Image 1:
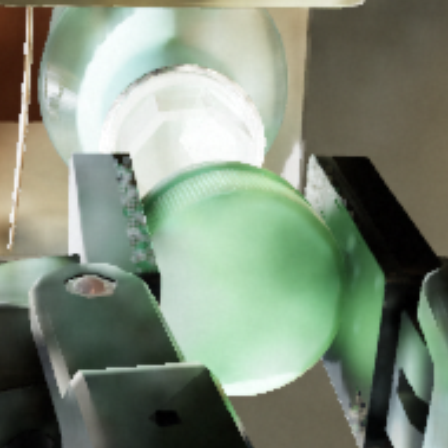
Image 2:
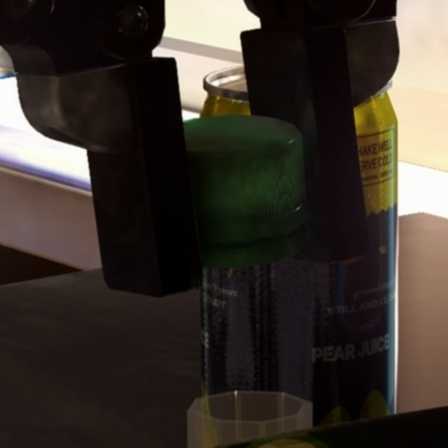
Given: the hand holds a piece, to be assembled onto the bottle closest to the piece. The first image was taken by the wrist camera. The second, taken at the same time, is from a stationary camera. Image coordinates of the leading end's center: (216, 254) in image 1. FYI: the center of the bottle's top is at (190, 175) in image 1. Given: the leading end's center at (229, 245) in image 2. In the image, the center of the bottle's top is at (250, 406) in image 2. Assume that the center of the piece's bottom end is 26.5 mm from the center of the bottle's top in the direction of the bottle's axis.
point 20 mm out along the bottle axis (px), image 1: (201, 213)
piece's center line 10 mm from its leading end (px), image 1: (230, 275)
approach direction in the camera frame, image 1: [0.01, -0.32, 0.95]
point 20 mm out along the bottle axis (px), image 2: (248, 288)
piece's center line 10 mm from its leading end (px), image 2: (226, 186)
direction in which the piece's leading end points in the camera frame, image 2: [0.06, 0.95, 0.32]
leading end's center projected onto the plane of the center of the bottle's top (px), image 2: (231, 403)
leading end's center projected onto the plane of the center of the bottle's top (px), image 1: (199, 198)
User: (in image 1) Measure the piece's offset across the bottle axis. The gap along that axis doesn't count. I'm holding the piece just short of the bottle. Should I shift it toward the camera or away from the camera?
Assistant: I should shift it toward the camera.
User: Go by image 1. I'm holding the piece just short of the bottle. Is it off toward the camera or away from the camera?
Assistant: It's off away from the camera.
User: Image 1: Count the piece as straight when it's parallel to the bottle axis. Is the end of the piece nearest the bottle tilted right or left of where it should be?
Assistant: left
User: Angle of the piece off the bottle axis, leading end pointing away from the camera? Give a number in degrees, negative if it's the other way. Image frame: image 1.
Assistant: 1.5
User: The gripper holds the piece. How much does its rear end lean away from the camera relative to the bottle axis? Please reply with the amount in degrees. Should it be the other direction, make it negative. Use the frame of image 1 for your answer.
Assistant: -1.5
